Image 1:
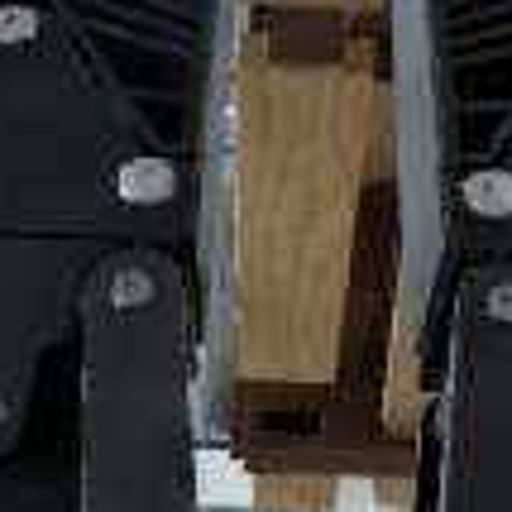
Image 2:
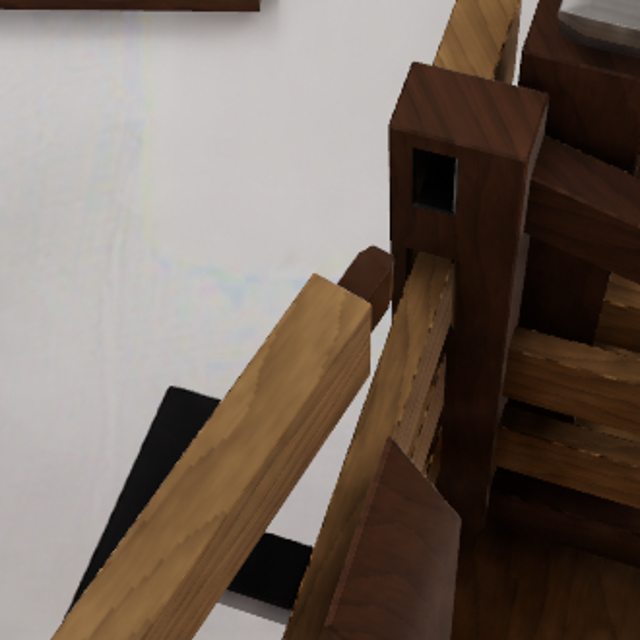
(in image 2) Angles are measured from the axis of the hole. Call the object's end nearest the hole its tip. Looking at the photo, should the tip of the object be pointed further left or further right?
It should be pointed further left.
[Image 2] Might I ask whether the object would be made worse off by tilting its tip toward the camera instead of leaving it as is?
Yes
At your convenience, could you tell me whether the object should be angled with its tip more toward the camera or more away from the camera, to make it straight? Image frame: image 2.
Away
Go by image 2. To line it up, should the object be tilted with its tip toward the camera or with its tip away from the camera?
Tilt it 2° with its tip away from the camera.
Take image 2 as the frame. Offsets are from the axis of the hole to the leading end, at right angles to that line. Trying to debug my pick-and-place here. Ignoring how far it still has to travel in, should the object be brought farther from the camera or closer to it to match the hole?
Farther
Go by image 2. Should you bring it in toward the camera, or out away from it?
Out away from it
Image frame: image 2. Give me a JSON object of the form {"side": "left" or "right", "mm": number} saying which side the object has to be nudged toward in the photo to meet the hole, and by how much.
{"side": "right", "mm": 2.8}
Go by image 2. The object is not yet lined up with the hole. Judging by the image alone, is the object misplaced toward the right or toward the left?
Toward the left
